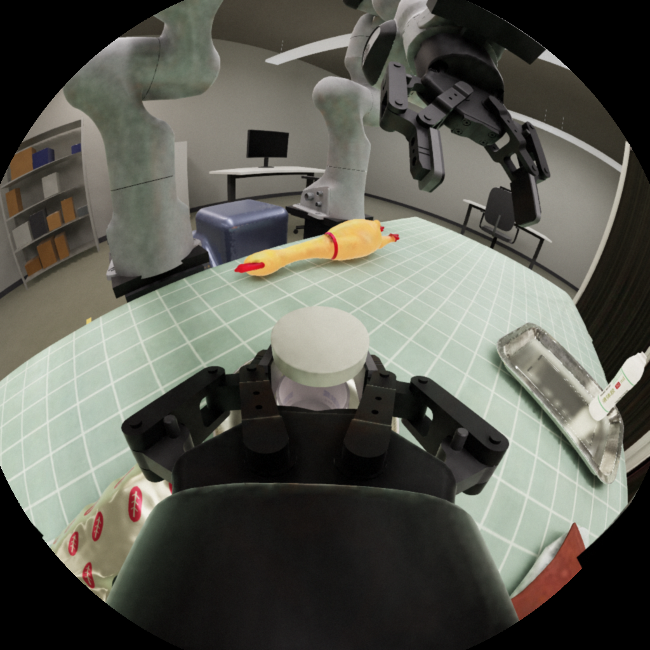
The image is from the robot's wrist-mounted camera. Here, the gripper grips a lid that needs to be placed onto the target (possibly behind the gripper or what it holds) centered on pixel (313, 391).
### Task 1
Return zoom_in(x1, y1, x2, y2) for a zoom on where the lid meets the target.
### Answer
zoom_in(220, 300, 380, 460)
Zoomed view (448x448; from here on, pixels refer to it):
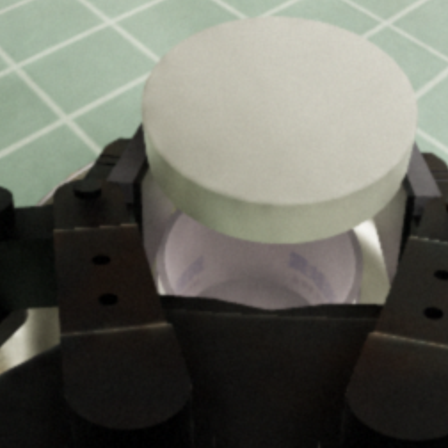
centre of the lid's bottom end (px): (278, 137)
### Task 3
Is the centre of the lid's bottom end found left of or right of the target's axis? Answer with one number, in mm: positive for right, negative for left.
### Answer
0.5
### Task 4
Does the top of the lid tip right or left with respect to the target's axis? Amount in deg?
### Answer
left, 3°
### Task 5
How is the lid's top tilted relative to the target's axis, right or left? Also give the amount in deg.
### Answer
left, 3°
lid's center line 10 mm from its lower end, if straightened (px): (283, 100)
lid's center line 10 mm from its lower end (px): (280, 100)
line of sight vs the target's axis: 36°
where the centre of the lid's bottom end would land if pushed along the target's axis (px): (267, 218)
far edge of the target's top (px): (270, 178)
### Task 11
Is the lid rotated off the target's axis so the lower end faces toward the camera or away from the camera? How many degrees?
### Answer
0°
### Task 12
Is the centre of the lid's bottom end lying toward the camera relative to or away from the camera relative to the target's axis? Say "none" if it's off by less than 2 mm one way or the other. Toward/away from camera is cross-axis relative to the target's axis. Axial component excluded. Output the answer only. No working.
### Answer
away
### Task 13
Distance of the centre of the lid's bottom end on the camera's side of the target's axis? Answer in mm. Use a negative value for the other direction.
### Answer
-10.4
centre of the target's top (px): (260, 254)
